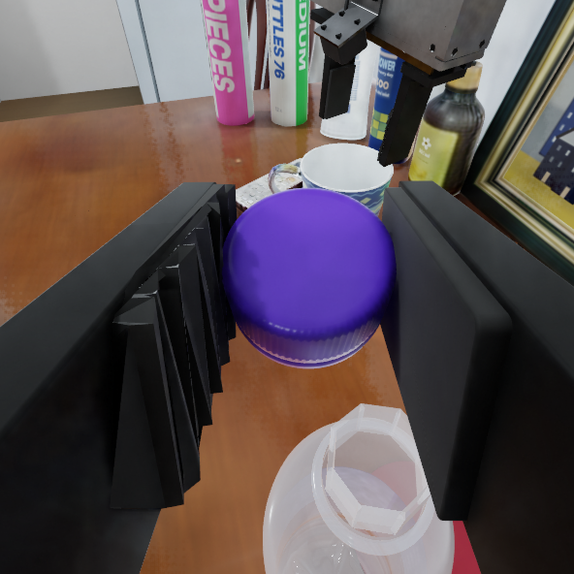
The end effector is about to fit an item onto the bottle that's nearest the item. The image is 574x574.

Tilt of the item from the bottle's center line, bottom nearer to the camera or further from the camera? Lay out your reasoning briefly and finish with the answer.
Bottom at (307, 295)
10 mm back along its center line: (308, 270)
If it were straight, that would be at (308, 259)
The difference has a component of 9.6 px nearer to the camera
At about 3.98 px/mm, that's 9.6 / 3.98 = 2.4 mm
Its back end leans asin(2.4 / 10) = 14° that way, so its bottom points further from the camera
Answer: Further
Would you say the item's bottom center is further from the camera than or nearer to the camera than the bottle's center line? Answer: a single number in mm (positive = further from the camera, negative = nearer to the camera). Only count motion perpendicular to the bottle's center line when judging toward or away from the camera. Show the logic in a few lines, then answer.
Bottom at (307, 295), bottle at (381, 455)
Gap along the axis ≈ 33.4 mm
Pushed straight on, it lands at (305, 380)
Its miss has a component of 56.7 px further from the camera
Scale that way ≈ 4.05 px/mm
Offset = 56.7 / 4.05 = 14.0 mm
Answer: 14.0
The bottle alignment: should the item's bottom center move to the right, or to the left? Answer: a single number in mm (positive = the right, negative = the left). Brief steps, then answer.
Bottom at (307, 295), bottle at (381, 455)
Gap along the axis ≈ 33.4 mm
Pushed straight on, it lands at (305, 380)
Its miss has a component of 86.1 px to the left
Scale that way ≈ 4.23 px/mm
Offset = 86.1 / 4.23 = 20.4 mm
Answer: 20.4
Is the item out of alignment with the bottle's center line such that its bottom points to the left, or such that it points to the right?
Left
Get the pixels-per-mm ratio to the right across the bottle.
4.6
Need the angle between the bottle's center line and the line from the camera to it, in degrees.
22°
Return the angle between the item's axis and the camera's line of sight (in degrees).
26°
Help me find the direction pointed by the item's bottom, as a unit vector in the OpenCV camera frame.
[0.00, 0.55, 0.84]
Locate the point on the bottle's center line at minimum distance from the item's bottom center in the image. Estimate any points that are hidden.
(409, 378)
